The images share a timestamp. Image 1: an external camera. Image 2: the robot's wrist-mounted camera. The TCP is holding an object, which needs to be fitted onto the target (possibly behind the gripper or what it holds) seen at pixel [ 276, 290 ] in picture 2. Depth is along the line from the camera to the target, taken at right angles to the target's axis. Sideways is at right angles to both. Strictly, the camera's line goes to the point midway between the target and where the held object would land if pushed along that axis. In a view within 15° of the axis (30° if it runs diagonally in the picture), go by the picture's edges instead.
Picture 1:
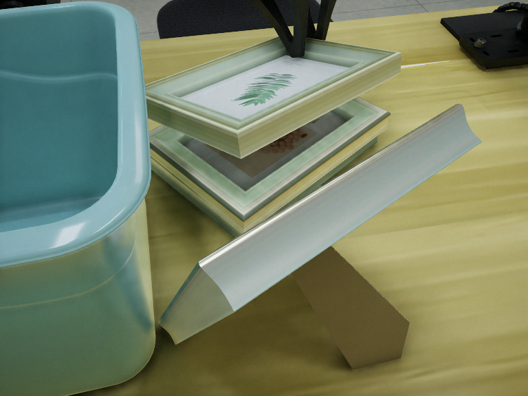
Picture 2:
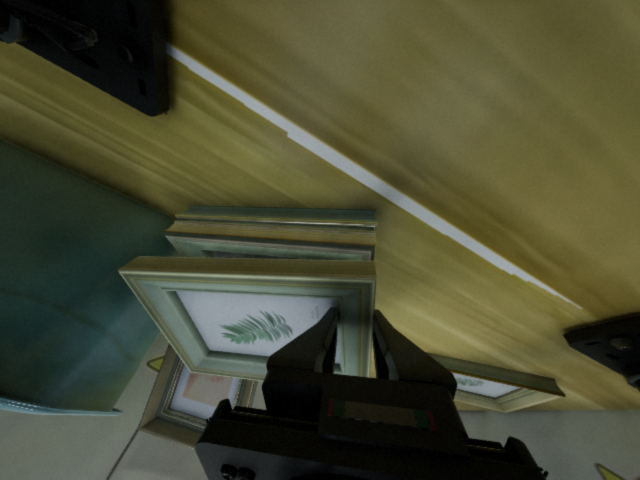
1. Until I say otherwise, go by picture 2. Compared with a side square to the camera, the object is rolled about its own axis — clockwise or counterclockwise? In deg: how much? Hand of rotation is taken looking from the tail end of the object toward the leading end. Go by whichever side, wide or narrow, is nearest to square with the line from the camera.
27.9 deg counterclockwise
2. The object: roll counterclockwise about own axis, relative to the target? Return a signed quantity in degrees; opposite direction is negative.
0.4
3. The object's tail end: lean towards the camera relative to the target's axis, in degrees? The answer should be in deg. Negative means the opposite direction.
13.5
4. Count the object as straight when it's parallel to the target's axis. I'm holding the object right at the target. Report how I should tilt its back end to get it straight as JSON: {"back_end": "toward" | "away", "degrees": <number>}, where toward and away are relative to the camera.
{"back_end": "away", "degrees": 13.5}
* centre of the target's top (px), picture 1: (267, 123)
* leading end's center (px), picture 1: (268, 92)
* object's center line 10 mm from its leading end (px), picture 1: (267, 81)
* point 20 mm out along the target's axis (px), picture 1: (267, 105)
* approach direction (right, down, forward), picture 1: [0.02, 0.69, 0.72]
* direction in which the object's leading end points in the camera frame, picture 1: [0.10, 0.83, 0.55]
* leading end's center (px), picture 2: (264, 320)
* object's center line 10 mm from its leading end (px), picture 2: (260, 329)
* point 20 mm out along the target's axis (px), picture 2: (268, 307)
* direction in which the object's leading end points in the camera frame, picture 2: [0.15, -0.51, 0.85]
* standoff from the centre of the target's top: 33 mm
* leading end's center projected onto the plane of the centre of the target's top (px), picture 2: (277, 290)
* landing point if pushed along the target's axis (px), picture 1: (268, 122)
